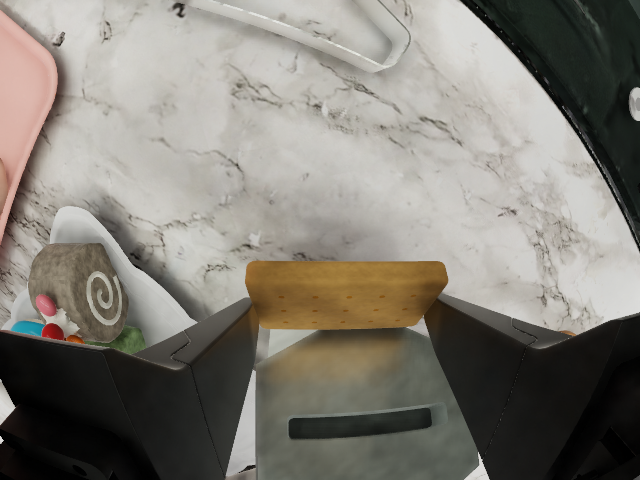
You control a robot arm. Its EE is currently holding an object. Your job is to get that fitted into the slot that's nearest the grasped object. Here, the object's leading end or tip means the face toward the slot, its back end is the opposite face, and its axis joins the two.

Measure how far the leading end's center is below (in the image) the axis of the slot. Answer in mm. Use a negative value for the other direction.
-37.0
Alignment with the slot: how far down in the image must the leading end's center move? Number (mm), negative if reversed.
+37.0
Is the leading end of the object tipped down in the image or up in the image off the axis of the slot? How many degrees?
Down, 1 deg
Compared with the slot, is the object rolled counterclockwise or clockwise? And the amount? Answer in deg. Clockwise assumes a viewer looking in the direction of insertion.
Clockwise, 1 deg
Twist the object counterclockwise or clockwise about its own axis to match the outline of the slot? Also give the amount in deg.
Counterclockwise, 1 deg
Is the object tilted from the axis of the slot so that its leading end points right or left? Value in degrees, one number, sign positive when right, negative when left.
0
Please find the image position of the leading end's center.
x=339, y=321
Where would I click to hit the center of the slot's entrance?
x=371, y=423
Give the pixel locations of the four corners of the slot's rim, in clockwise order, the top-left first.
x=286, y=414, x=445, y=401, x=448, y=424, x=287, y=439
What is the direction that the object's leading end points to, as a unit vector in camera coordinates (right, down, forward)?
[-0.06, 0.58, 0.81]
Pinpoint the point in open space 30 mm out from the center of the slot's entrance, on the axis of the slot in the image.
x=393, y=416
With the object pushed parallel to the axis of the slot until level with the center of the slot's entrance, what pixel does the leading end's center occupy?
x=337, y=328
